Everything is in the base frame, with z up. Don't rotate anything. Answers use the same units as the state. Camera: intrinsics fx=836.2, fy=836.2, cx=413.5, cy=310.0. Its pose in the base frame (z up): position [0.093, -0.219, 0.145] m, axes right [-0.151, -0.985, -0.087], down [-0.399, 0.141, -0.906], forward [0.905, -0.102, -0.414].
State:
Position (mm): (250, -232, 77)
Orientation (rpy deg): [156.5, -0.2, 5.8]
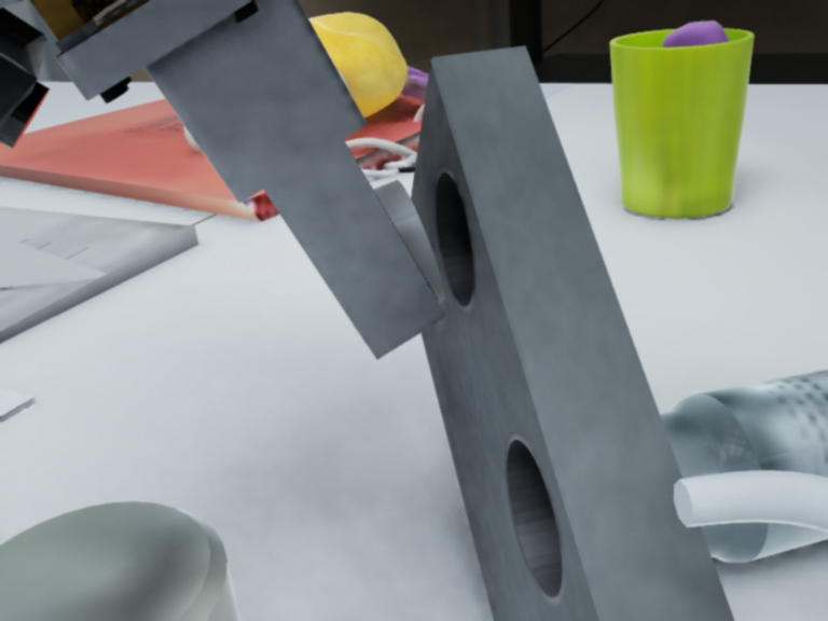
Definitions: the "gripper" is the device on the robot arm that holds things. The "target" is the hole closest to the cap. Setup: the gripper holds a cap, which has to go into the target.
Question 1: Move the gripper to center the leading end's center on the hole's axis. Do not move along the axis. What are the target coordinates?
(247, -232, 77)
